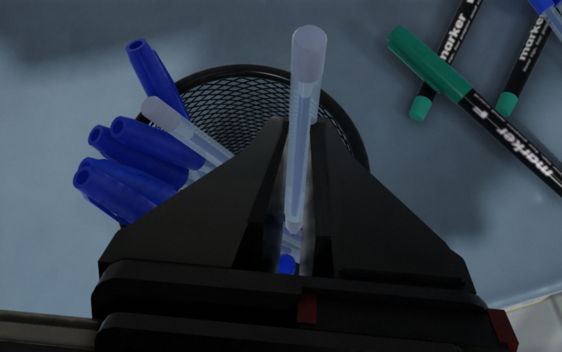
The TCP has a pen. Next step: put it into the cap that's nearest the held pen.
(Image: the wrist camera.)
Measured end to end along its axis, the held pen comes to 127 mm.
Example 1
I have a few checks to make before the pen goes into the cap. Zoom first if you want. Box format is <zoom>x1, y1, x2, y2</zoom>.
<zoom>230, 200, 330, 300</zoom>
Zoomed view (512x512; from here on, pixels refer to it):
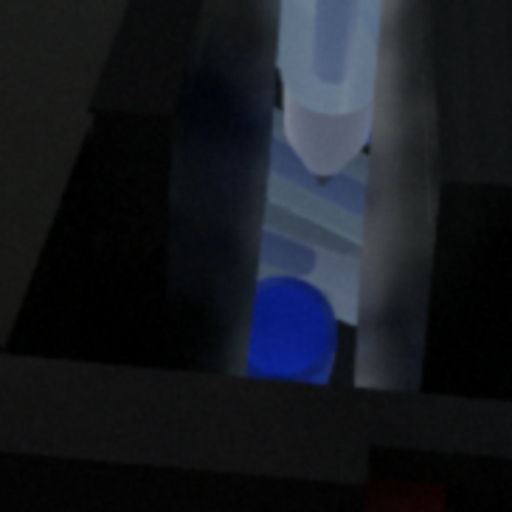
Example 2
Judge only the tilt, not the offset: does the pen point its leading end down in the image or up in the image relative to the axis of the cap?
Down
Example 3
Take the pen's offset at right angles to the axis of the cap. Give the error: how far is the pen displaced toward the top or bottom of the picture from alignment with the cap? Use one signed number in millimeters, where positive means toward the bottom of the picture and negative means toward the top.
-7.2 mm
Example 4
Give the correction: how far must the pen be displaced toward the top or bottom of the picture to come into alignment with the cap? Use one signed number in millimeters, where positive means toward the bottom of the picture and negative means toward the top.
+7.2 mm
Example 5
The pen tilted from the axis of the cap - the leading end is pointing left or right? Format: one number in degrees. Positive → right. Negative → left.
1.0
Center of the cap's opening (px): x=281, y=330
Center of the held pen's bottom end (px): x=322, y=182
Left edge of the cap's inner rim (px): x=235, y=330
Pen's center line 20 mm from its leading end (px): x=330, y=89
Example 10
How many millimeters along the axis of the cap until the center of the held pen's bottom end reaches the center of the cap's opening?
Unclear when looking along the axis: probably 13 to 41 mm. A look from the side would help.
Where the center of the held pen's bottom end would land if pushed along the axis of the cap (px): x=310, y=245
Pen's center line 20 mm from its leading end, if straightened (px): x=335, y=114
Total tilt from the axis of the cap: 5.3 degrees
